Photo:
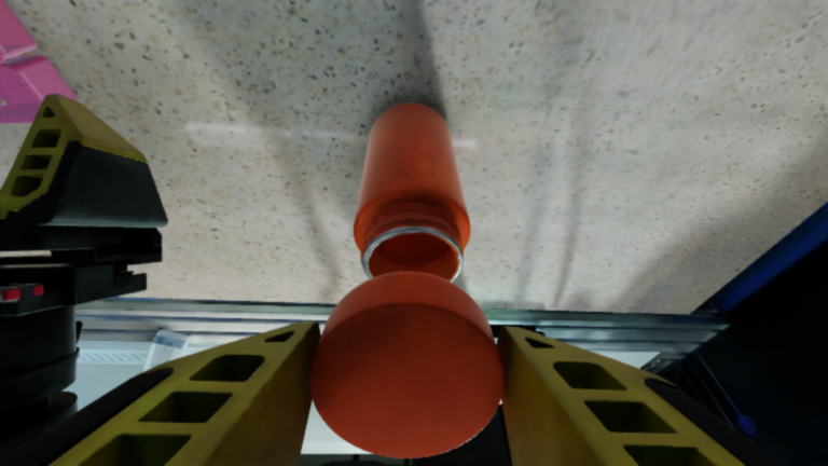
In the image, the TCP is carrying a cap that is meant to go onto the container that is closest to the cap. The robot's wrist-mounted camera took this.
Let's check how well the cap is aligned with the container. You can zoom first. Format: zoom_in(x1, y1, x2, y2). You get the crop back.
zoom_in(210, 136, 540, 466)
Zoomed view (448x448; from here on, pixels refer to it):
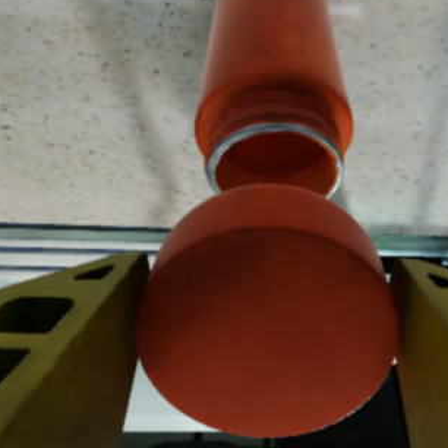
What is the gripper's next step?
Swing the cap's back end 25.2 deg farther from the camera, pivoting on its leading end. Move the cap 2.1 mm right and 5.6 mm farther from the camera. Then slide it straight on.
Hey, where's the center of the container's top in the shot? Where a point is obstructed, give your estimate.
(275, 176)
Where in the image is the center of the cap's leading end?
(268, 281)
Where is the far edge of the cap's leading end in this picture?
(269, 366)
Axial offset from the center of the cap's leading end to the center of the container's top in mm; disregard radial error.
36.4 mm
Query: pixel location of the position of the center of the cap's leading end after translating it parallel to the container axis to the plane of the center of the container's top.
(267, 163)
